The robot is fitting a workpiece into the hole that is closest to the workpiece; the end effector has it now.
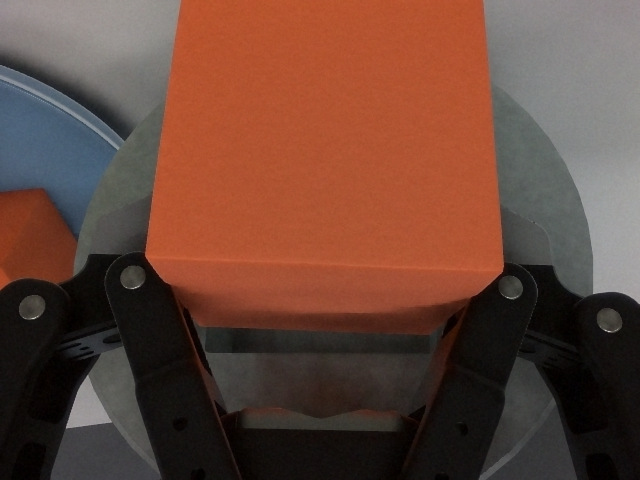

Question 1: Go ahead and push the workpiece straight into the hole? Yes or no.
No. Swing the workpiece's back end 7.7° left and 3.2° farther from the camera, pivoting on its leading end. Then guide it straight in.
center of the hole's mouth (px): (321, 244)
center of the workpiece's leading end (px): (319, 224)
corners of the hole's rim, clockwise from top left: (223, 152), (427, 144), (437, 353), (204, 352)
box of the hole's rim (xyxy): [204, 144, 437, 353]
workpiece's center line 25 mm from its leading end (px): (323, 185)
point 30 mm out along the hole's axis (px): (308, 203)
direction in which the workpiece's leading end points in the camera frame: [-0.03, 0.35, 0.94]
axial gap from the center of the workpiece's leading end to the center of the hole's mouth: 15 mm
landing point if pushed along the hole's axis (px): (325, 243)
